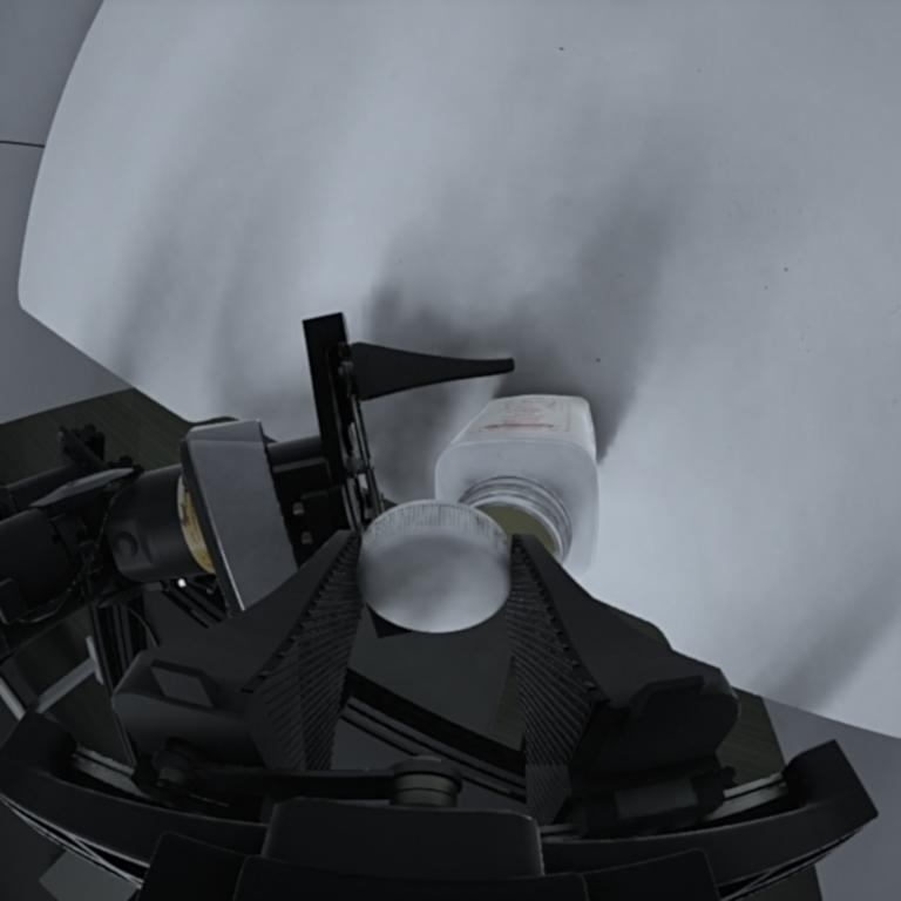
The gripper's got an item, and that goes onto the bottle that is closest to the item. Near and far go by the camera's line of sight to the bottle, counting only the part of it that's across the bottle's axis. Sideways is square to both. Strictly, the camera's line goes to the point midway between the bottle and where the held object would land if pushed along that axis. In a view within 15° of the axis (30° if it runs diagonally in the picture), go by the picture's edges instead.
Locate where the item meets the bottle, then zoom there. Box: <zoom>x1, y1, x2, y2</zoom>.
<zoom>260, 290, 640, 670</zoom>
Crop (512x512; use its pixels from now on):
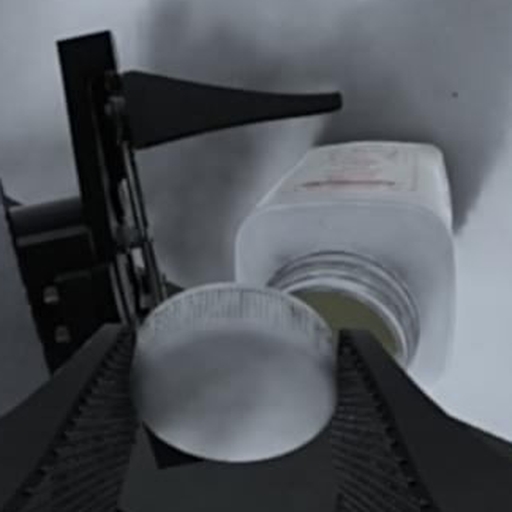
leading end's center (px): (235, 360)
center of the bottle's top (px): (325, 359)
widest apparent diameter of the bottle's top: 159 px
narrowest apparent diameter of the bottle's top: 137 px
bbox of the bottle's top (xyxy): [248, 285, 406, 424]
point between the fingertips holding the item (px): (235, 366)
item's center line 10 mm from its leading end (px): (234, 398)
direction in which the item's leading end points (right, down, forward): [0.00, -0.52, 0.85]
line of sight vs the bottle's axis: 31 degrees
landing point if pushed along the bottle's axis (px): (257, 325)
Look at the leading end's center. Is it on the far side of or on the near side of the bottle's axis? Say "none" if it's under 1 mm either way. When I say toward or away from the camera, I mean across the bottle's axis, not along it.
none
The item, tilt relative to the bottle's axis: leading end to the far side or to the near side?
near side
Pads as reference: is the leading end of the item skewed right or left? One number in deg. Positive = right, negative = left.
0
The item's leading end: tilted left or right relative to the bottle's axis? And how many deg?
left, 19 degrees
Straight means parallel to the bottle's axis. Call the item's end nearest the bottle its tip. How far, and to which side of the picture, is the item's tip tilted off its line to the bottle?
19° to the left
